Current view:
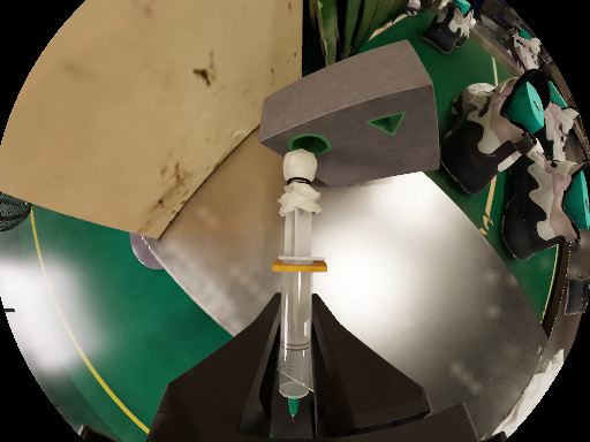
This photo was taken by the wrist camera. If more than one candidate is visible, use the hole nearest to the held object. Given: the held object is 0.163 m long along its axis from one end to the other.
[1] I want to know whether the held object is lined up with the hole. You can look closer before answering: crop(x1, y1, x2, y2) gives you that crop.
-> crop(220, 90, 420, 290)
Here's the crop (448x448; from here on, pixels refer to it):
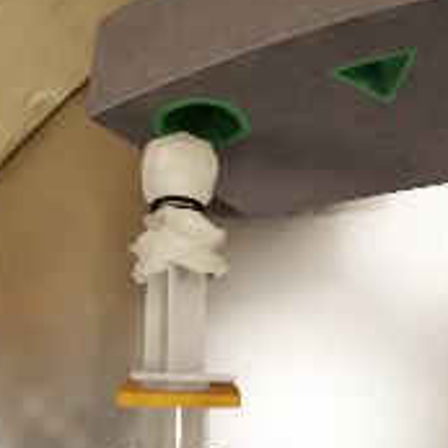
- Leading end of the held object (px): [180, 141]
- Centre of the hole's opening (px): [201, 125]
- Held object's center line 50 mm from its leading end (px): [176, 335]
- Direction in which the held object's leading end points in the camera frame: [0.02, -0.98, 0.20]
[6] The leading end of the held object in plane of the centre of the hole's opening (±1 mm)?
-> No
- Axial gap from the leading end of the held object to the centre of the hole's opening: 4 mm
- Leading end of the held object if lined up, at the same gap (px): [201, 137]
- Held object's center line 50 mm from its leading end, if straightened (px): [176, 335]
